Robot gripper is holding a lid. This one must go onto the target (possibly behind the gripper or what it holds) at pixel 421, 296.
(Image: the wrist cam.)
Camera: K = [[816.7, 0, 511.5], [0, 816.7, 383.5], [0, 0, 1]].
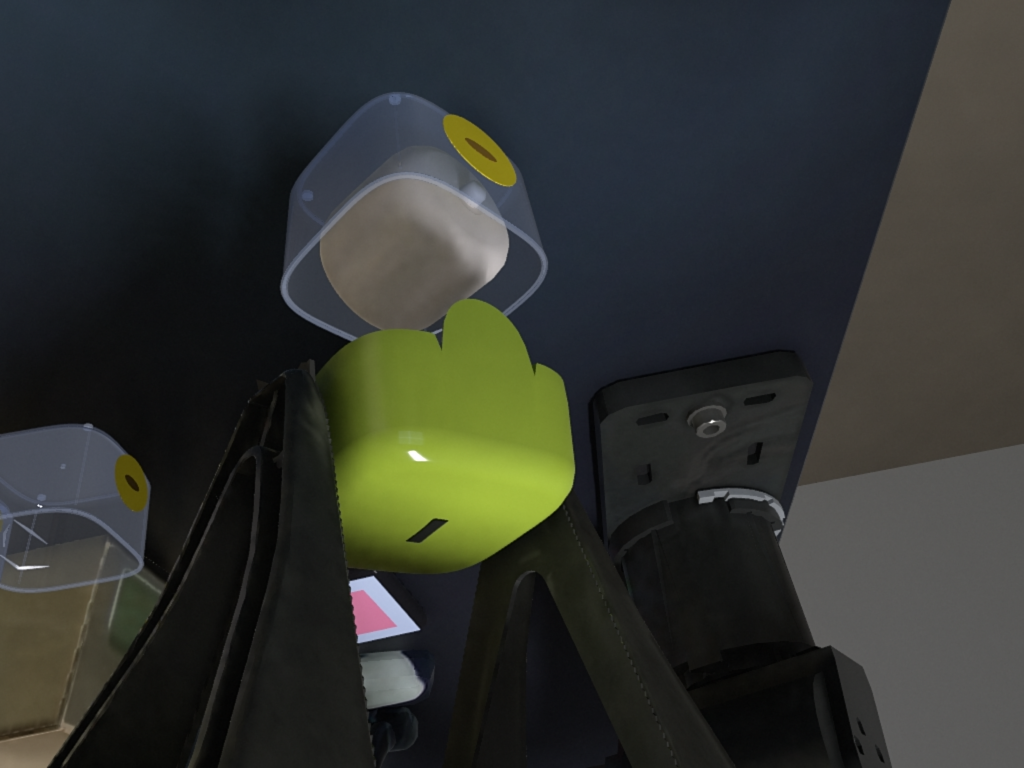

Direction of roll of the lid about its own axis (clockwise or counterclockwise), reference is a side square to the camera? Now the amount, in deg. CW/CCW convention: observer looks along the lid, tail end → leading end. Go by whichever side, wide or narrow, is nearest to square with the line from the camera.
32° clockwise
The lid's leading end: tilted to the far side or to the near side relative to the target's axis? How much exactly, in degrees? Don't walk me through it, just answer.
4° to the near side
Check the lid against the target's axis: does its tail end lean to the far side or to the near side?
far side
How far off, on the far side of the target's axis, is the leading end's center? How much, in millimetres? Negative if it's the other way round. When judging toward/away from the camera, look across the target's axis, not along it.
-6.6
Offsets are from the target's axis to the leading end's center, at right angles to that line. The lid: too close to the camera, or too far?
Too close
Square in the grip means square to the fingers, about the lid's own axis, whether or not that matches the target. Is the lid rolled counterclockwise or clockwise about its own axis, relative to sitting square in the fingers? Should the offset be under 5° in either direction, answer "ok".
counterclockwise
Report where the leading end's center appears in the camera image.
[413, 373]
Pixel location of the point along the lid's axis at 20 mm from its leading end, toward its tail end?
[421, 471]
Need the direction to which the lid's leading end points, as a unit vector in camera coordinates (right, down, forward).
[-0.14, -0.83, 0.54]
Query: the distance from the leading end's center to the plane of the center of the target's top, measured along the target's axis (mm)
25.2
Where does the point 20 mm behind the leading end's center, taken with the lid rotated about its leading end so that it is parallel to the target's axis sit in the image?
[421, 467]
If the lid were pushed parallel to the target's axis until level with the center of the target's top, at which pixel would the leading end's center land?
[404, 274]
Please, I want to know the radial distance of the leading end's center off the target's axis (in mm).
7.2
